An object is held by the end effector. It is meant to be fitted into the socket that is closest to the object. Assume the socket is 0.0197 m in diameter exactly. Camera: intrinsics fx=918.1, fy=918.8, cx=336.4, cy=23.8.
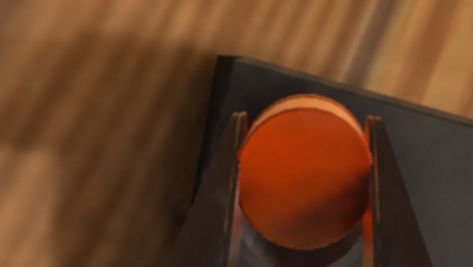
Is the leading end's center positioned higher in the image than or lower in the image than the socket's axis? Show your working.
Leading end at (306, 156), socket at (300, 203)
Gap along the axis ≈ 5.3 mm
Pushed straight in, it lands at (306, 151)
Its miss has a component of 51.8 px up in the image
Scale that way ≈ 6.87 px/mm
Offset = 51.8 / 6.87 = 7.5 mm
So: higher

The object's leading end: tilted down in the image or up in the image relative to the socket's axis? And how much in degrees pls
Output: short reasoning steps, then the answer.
Leading end at (306, 156)
20 mm back along its center line: (304, 174)
If it were straight, that would be at (302, 178)
The difference has a component of 4.4 px up in the image
At about 8.47 px/mm, that's 4.4 / 8.47 = 0.5 mm
Its back end leans asin(0.5 / 20) = 1° that way, so its leading end points down in the image
So: 1° down

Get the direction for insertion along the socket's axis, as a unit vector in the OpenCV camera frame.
[-0.01, 0.01, 1.00]

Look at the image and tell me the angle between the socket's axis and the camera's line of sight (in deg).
10

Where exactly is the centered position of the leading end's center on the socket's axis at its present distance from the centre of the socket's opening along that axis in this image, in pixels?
(299, 210)

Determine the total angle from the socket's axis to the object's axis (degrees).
2
